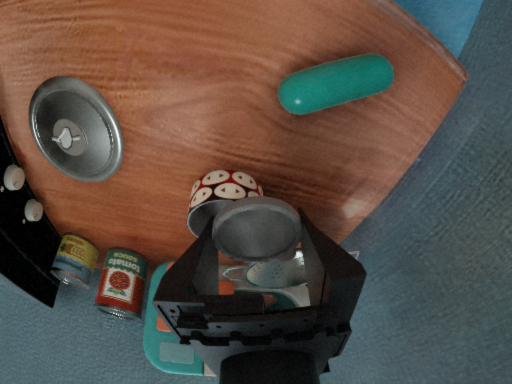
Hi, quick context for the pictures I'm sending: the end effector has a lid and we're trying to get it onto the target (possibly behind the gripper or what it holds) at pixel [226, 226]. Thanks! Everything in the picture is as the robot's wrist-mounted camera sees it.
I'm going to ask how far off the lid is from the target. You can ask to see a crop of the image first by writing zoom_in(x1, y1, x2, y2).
zoom_in(160, 130, 400, 370)
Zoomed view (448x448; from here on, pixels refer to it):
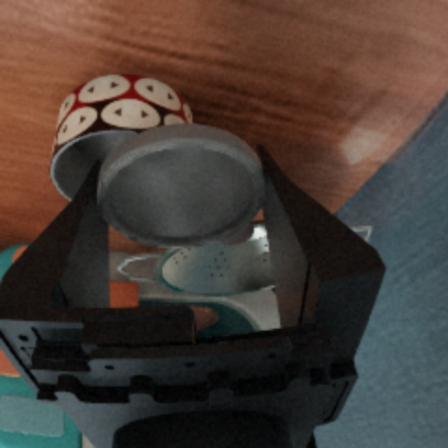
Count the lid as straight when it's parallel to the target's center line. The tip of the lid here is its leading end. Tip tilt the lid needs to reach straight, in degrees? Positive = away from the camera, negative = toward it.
-7°
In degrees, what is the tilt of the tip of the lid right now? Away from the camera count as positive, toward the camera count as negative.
+7°
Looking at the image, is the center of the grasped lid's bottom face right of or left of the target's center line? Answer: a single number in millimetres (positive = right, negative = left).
24
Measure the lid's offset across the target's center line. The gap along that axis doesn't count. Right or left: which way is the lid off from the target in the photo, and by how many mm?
Right, 24 mm
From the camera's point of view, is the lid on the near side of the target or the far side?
The near side.
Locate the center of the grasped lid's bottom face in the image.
(181, 185)
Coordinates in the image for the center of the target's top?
(123, 179)
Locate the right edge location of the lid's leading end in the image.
(261, 183)
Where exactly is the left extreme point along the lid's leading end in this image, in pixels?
(98, 186)
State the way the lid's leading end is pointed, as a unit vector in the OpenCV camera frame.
[-0.05, -0.63, 0.78]
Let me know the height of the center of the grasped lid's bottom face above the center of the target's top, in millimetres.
6 mm
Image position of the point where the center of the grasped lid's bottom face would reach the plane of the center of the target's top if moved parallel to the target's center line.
(180, 174)
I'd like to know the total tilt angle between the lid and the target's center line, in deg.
8°
